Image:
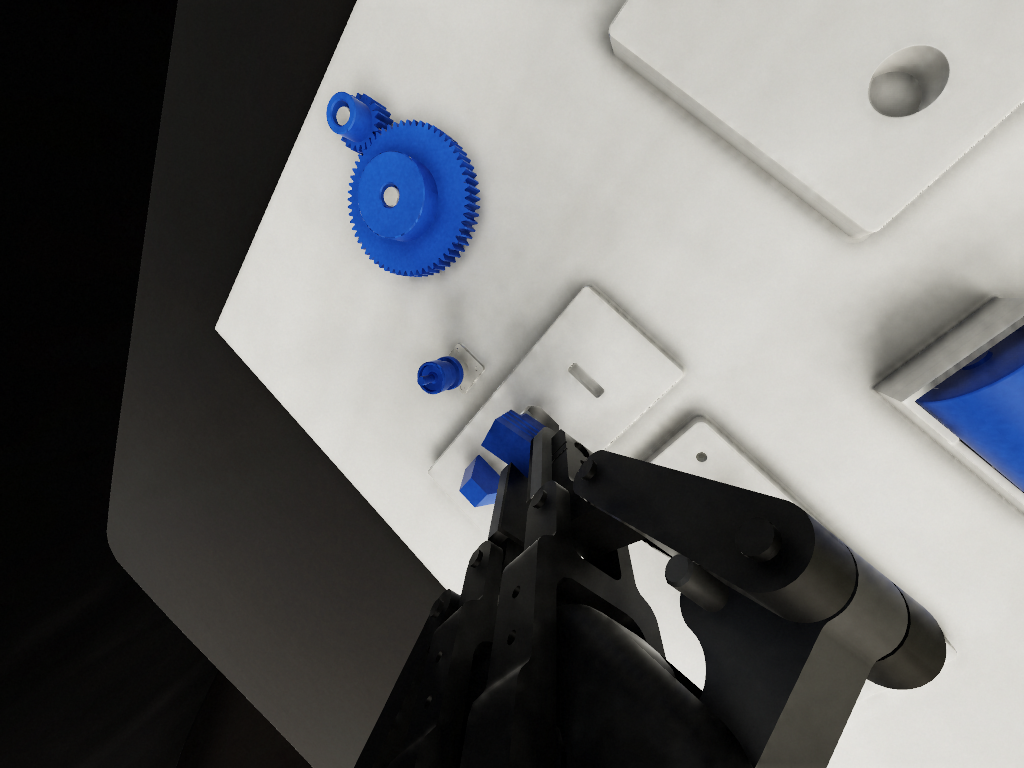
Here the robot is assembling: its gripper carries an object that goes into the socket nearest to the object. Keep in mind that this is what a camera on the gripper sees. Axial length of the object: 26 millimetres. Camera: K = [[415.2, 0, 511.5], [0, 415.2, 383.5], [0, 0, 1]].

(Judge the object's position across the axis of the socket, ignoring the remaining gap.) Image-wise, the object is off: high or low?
Low

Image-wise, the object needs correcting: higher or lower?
Higher

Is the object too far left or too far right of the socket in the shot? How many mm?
Left, 2.4 mm
